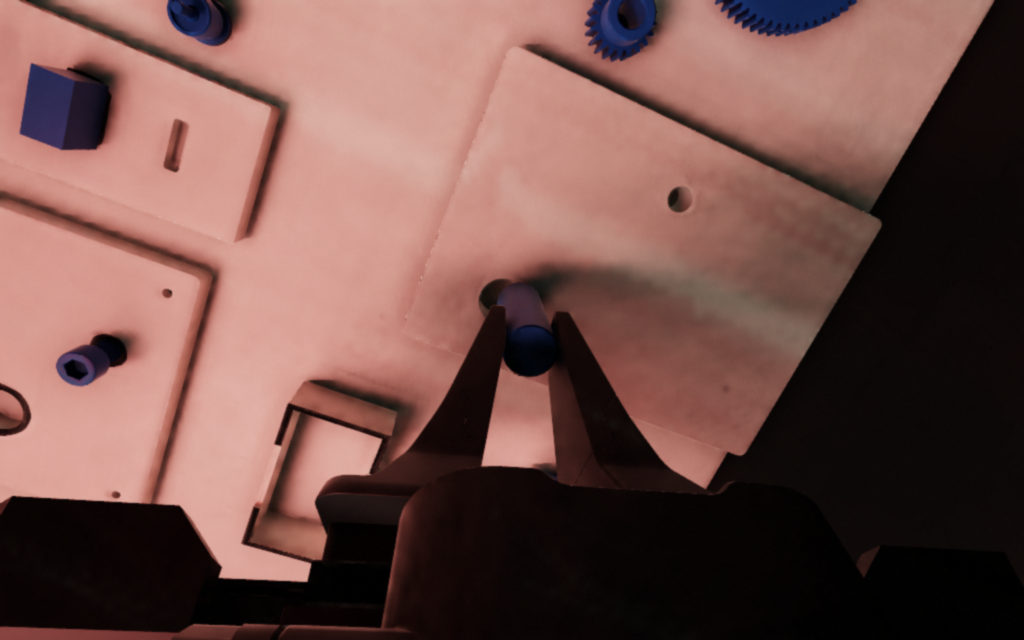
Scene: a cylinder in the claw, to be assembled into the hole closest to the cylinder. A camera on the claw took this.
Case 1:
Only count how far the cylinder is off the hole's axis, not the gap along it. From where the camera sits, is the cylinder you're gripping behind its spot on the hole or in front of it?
Behind
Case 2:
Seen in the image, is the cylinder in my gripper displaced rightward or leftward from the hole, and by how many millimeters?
Rightward, 6 mm
